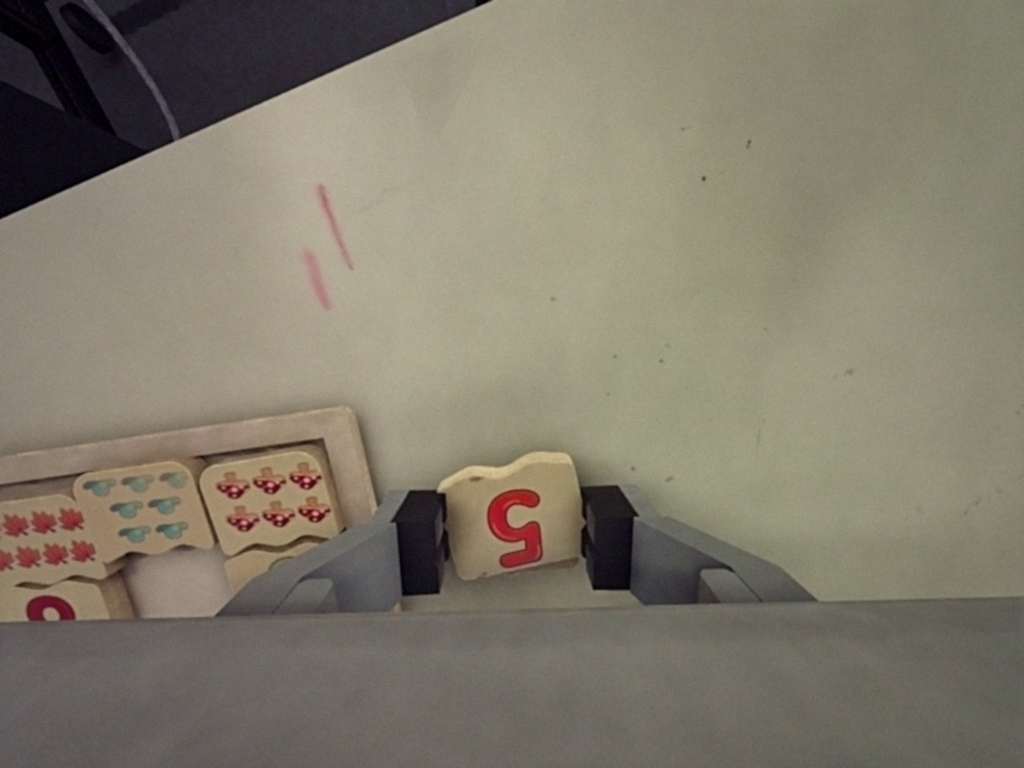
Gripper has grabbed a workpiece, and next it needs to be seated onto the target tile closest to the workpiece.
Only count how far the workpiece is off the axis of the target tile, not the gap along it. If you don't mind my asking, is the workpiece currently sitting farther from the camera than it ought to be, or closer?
closer
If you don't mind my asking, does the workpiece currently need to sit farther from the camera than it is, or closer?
farther
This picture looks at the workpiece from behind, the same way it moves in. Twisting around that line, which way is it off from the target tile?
Counterclockwise.
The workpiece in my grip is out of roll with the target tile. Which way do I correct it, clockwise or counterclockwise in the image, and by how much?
Clockwise, by 7.7°.
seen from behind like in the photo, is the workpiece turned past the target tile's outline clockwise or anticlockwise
anticlockwise
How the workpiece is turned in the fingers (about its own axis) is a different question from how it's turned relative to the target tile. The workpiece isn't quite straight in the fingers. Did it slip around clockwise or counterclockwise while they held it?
It slipped around counterclockwise, 12.3 degrees.
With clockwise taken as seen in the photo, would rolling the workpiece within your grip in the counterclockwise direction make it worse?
Yes
